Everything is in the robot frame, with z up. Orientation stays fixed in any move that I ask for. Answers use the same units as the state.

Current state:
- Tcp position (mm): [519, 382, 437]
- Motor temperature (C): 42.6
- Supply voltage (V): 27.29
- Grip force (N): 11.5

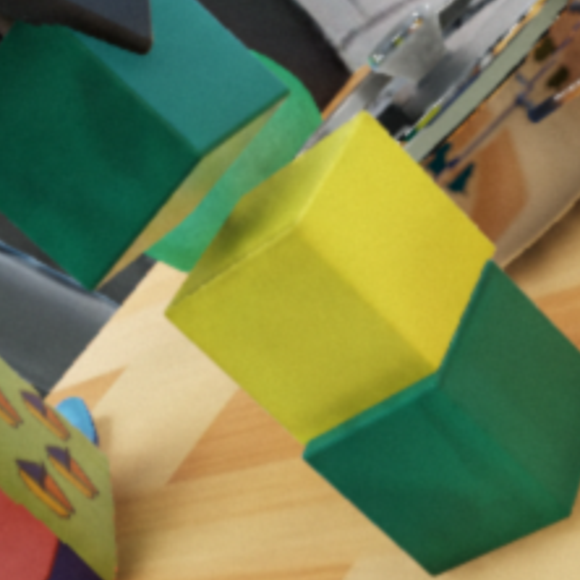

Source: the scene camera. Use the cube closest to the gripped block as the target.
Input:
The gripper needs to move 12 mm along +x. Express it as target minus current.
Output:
[12, 0, 0]
